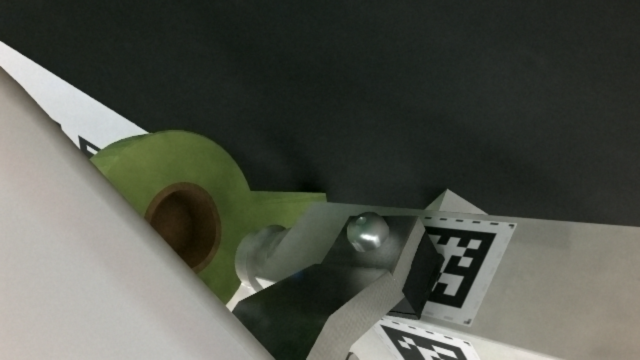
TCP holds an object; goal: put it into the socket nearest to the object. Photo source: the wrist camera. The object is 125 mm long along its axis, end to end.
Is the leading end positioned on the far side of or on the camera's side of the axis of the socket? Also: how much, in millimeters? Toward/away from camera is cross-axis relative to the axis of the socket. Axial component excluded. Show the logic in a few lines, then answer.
Leading end at (257, 258), socket at (185, 229)
Gap along the axis ≈ 26.8 mm
Pushed straight in, it lands at (207, 254)
Its miss has a component of 24.2 px away from the camera
Scale that way ≈ 2.2 px/mm
Offset = 24.2 / 2.2 = 11.0 mm
Final answer: Far side, 11.0 mm
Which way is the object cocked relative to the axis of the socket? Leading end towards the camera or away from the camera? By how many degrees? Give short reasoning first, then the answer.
Leading end at (257, 258)
50 mm back along its center line: (371, 283)
If it were straight, that would be at (384, 268)
The difference has a component of 11.5 px towards the camera
At about 1.89 px/mm, that's 11.5 / 1.89 = 6.1 mm
Its rear end leans asin(6.1 / 50) = 7° that way, so its leading end points away from the camera
Final answer: Away, 7 degrees
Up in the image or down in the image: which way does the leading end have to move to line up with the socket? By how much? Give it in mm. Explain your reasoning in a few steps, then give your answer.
Leading end at (257, 258), socket at (185, 229)
Gap along the axis ≈ 26.8 mm
Pushed straight in, it lands at (207, 254)
Its miss has a component of 23.0 px down in the image
Scale that way ≈ 2.74 px/mm
Offset = 23.0 / 2.74 = 8.4 mm
Final answer: Up, 8.4 mm
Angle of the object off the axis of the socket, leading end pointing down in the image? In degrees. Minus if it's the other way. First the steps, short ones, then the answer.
Leading end at (257, 258)
50 mm back along its center line: (371, 283)
If it were straight, that would be at (384, 268)
The difference has a component of 15.4 px down in the image
At about 3.71 px/mm, that's 15.4 / 3.71 = 4.2 mm
Its rear end leans asin(4.2 / 50) = 5° that way, so its leading end points up in the image
Final answer: -5
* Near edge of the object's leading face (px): (233, 256)
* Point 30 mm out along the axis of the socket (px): (242, 231)
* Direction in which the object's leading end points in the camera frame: [-0.70, -0.02, 0.71]
